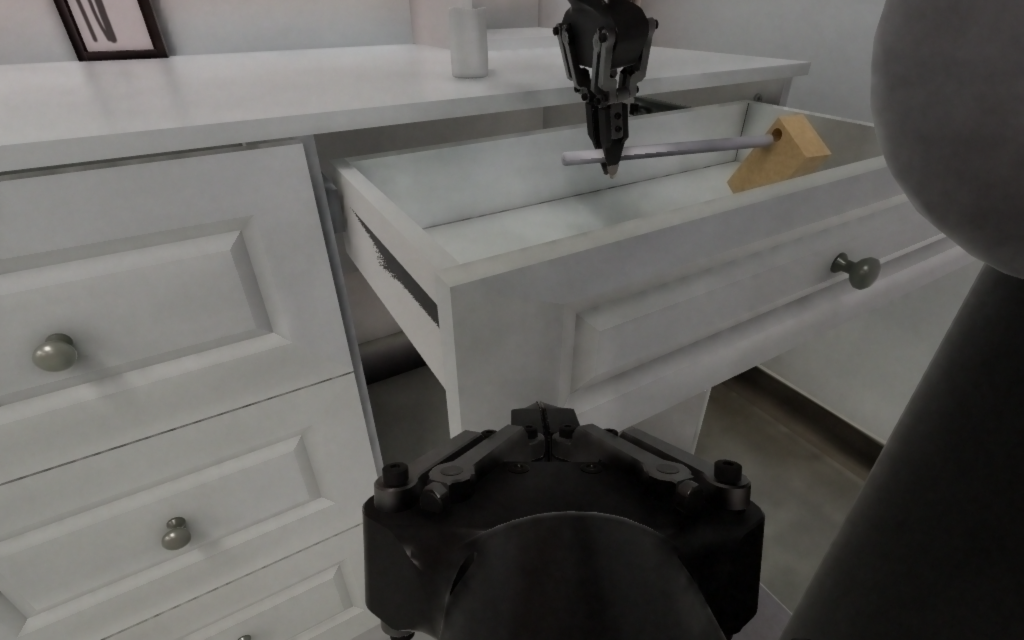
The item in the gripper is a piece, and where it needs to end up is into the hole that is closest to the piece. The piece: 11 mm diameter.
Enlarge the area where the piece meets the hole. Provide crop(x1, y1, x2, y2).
crop(710, 80, 810, 180)
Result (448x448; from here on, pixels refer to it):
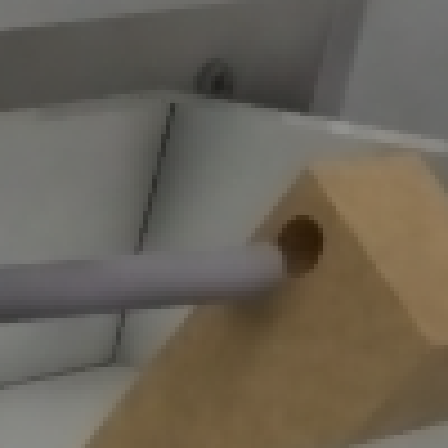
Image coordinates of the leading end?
(268, 270)
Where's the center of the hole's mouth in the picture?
(299, 246)
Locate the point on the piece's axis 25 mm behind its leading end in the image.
(173, 279)
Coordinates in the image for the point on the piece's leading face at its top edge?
(270, 243)
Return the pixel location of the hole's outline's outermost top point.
(300, 214)
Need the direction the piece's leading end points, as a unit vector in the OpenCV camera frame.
[0.94, -0.18, 0.29]
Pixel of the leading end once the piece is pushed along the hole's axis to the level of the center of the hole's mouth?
(292, 267)
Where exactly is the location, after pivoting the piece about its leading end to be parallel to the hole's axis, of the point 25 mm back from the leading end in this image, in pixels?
(173, 281)
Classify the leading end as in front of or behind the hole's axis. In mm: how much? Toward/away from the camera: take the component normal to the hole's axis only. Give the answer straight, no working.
1.6 mm behind
